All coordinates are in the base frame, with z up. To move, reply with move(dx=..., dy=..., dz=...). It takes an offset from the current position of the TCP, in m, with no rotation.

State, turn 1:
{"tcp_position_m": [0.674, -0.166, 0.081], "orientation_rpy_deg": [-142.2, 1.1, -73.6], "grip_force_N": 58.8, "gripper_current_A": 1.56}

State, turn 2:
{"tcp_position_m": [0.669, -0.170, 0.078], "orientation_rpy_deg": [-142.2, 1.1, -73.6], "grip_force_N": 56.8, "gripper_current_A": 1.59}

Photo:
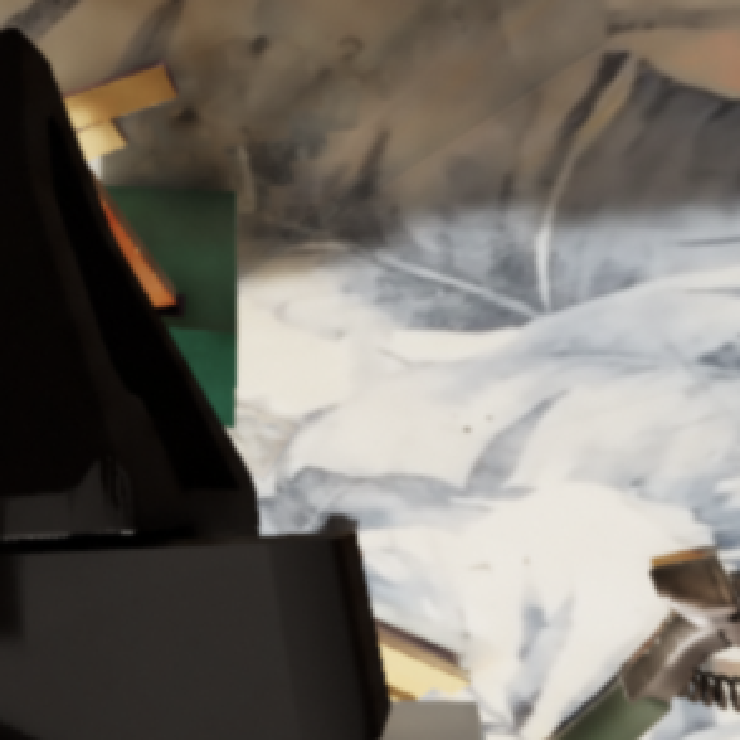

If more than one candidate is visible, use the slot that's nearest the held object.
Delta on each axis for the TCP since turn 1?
[-0.005, -0.004, -0.003]
